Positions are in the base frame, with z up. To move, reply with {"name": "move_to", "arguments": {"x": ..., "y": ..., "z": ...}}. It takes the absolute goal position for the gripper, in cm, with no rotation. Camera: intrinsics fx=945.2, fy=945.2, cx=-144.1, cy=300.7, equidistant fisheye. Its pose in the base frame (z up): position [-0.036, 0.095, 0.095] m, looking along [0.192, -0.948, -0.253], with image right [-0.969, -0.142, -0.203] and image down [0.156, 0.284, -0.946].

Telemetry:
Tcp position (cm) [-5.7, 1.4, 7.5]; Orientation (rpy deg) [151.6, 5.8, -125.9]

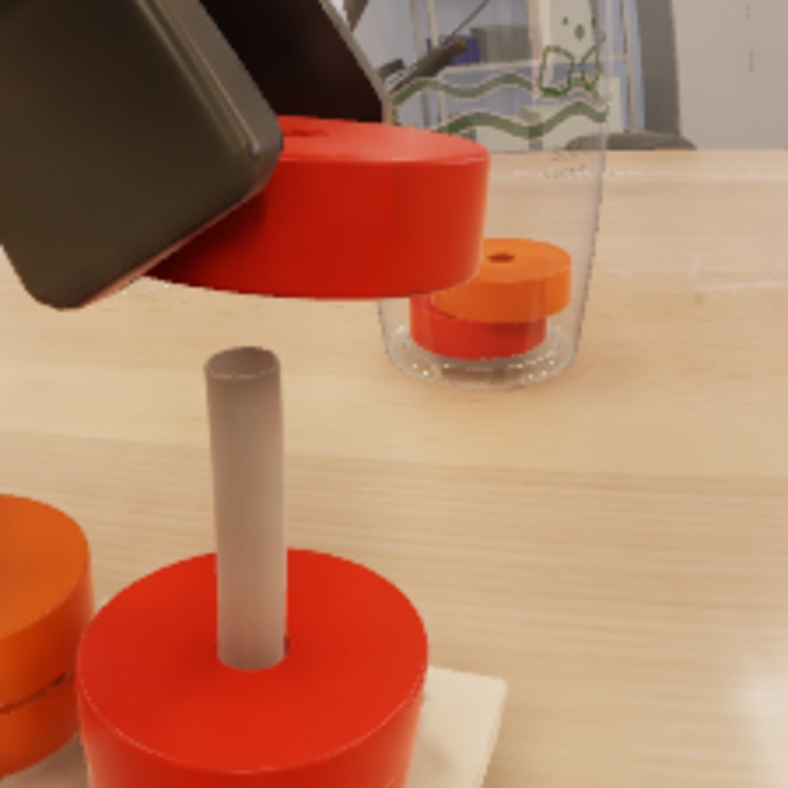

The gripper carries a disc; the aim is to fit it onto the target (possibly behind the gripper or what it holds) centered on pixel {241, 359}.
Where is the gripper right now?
[-5.7, 1.4, 7.5]
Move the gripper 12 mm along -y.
{"name": "move_to", "arguments": {"x": -5.7, "y": 0.2, "z": 7.5}}
